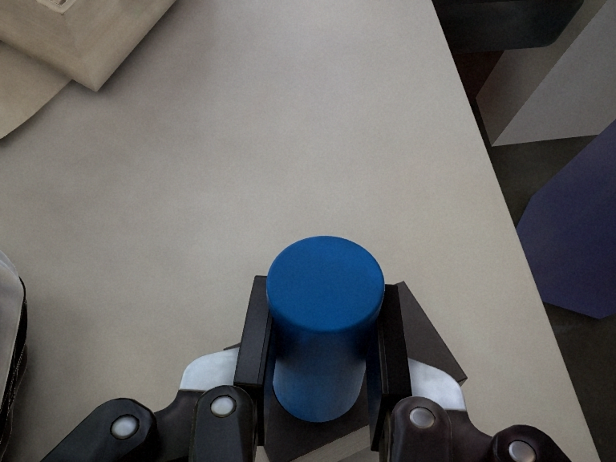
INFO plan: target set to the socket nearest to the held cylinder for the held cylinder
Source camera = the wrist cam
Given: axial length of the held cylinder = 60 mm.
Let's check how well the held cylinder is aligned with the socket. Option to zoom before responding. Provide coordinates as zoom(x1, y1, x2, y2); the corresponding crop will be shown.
zoom(150, 202, 410, 462)
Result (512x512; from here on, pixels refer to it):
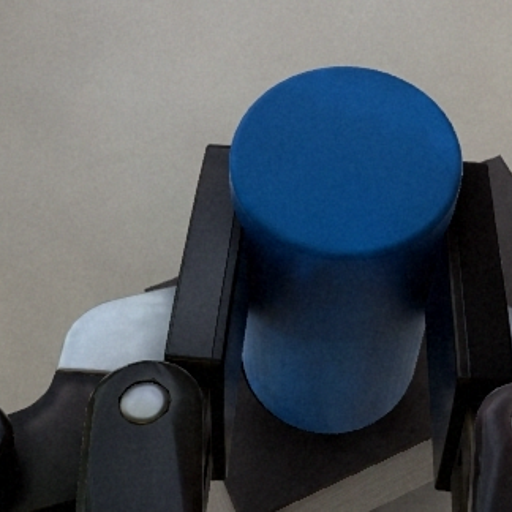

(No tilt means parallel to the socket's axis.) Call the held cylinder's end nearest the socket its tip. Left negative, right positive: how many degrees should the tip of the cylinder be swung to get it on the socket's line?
-4°

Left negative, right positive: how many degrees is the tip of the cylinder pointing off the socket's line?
4°

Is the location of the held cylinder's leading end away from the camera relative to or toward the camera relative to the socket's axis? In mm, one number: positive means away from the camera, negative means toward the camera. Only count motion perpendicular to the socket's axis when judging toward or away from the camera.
-4

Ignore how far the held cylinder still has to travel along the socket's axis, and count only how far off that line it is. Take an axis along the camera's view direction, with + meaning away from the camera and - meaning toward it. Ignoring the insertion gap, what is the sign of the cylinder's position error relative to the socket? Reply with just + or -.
-

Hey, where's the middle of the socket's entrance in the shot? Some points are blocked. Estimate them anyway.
(325, 348)

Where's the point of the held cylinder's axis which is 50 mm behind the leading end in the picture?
(343, 195)

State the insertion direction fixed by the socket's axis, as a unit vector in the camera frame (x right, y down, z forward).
[-0.10, 0.61, 0.79]

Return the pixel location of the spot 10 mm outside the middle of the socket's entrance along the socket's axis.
(331, 325)

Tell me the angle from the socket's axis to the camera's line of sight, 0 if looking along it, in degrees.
23 deg

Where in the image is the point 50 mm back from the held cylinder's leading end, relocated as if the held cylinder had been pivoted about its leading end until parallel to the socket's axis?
(371, 200)

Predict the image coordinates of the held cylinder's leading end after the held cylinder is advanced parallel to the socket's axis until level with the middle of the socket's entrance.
(323, 370)
